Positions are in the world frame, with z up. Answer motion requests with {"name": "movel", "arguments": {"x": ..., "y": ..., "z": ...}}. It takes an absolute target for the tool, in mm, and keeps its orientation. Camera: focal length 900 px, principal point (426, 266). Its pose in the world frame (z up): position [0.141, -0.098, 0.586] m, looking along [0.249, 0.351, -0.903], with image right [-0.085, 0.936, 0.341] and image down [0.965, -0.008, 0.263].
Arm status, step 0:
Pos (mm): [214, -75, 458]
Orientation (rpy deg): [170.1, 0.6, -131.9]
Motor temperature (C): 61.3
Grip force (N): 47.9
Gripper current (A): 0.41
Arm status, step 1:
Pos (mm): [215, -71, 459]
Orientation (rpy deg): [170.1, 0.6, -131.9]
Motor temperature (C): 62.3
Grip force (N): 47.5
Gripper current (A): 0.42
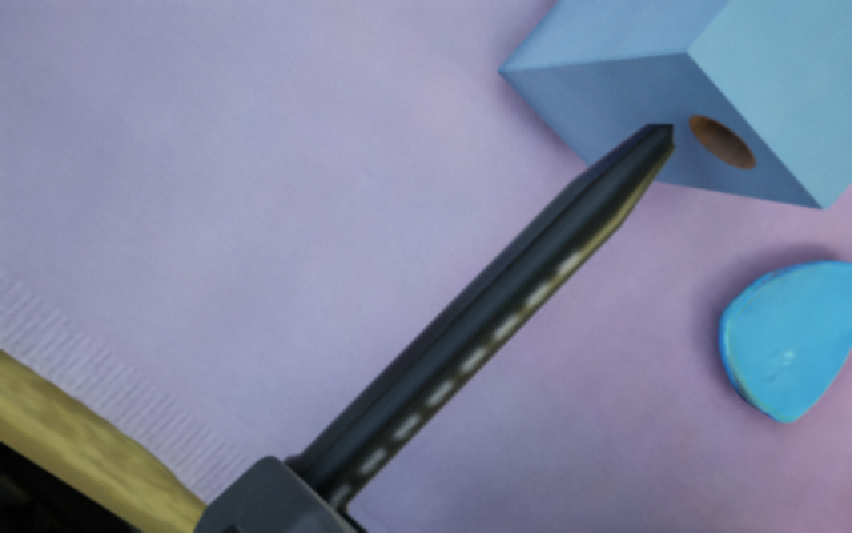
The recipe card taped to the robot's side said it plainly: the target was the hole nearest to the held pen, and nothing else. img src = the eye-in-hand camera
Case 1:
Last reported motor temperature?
62.3 C
